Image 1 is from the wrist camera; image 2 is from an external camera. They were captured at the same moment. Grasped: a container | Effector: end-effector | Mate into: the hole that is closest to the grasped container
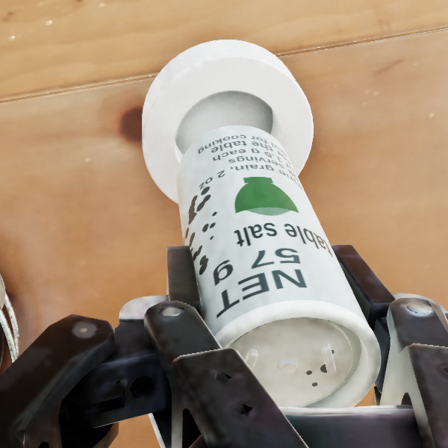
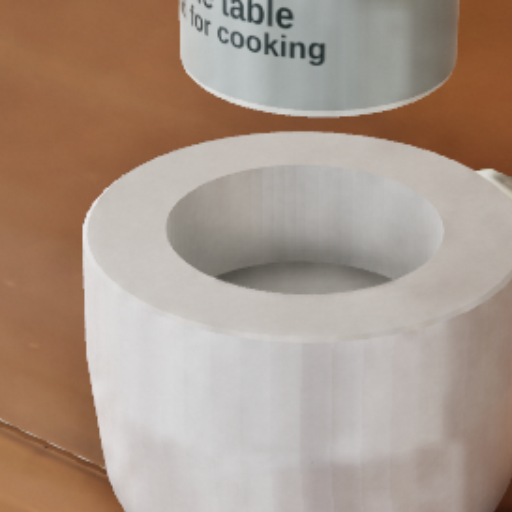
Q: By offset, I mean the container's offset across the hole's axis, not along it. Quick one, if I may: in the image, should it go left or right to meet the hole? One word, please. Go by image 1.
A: right
